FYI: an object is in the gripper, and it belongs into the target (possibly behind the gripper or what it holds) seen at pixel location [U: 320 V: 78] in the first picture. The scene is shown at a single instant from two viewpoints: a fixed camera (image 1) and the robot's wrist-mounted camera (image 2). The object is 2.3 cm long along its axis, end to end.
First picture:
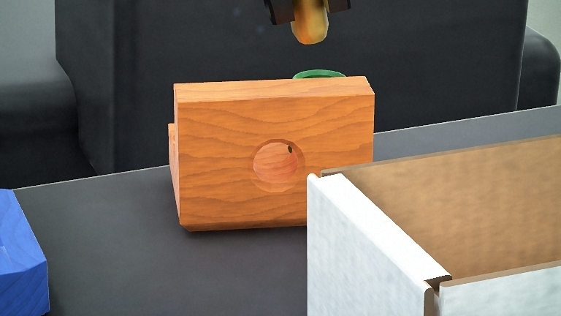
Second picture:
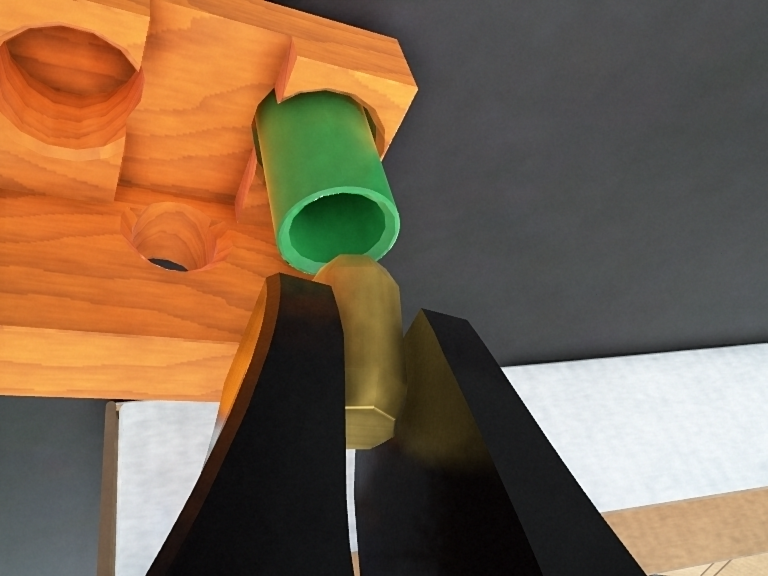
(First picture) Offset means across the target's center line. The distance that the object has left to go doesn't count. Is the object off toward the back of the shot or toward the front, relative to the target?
Toward the back
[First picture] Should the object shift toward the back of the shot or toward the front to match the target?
Toward the front
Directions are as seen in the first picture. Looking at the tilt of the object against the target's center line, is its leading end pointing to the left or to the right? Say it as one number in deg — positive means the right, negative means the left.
11
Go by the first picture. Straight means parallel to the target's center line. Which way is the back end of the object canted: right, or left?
It's canted left.
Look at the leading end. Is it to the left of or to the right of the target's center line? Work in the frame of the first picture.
Left
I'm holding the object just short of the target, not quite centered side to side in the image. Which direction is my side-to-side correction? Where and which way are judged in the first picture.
Rightward.
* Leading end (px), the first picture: (312, 39)
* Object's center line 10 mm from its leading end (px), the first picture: (307, 10)
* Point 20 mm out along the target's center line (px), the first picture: (321, 19)
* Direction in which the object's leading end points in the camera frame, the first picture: [0.18, 0.90, 0.40]
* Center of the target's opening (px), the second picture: (339, 235)
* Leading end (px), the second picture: (352, 276)
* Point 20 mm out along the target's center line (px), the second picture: (367, 348)
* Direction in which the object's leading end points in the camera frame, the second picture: [-0.05, -0.71, 0.70]
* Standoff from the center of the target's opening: 11.9 mm
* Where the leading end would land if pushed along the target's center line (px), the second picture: (336, 212)
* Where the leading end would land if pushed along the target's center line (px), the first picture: (312, 74)
